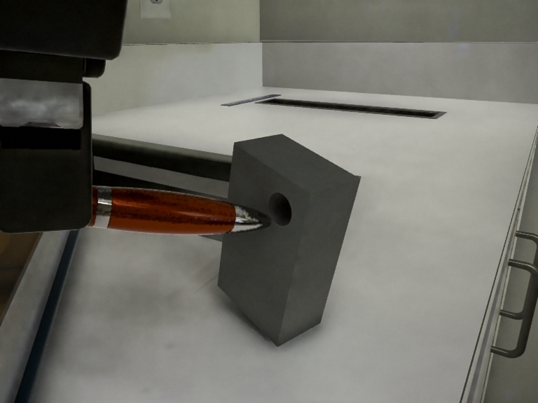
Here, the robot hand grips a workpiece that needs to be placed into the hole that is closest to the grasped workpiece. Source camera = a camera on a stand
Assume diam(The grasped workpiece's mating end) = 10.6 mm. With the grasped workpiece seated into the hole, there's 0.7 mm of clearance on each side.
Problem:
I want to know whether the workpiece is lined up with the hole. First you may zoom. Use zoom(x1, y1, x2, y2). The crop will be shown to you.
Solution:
zoom(150, 140, 320, 310)
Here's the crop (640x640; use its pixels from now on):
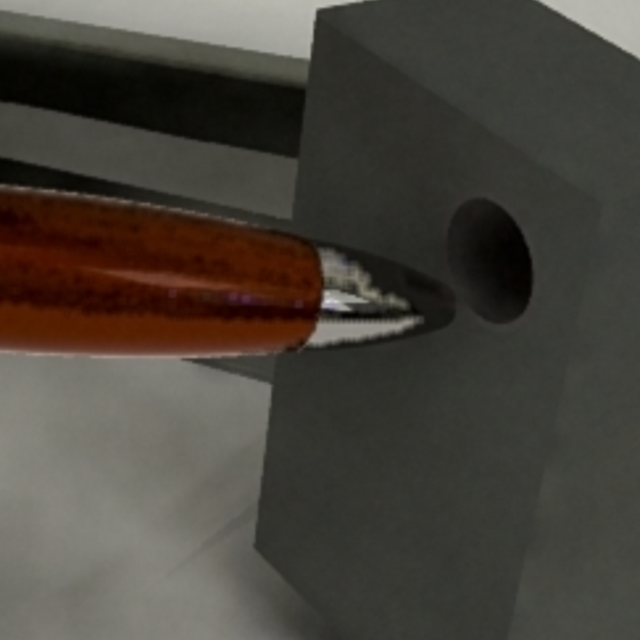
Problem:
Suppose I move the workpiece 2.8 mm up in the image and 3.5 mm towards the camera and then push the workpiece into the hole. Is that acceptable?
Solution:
Not yet. Tilt the workpiece's back end 20 degrees down in the image and 5 degrees towards the camera, pivoting on its leading end. Then make that move, and guide it straight in.
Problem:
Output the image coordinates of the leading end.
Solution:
x=448, y=306
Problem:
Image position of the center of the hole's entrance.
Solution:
x=488, y=261
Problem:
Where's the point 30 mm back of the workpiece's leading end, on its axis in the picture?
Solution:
x=133, y=280
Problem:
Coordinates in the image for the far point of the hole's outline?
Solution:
x=451, y=274
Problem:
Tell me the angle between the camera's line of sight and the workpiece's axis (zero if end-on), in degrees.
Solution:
60 degrees
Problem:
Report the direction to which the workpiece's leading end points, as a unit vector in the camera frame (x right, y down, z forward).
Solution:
[0.87, 0.09, 0.49]
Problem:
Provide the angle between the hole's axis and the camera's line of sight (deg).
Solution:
51 degrees
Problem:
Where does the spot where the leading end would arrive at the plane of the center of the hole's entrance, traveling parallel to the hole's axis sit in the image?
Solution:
x=476, y=297
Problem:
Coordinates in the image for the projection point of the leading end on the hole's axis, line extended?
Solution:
x=461, y=270
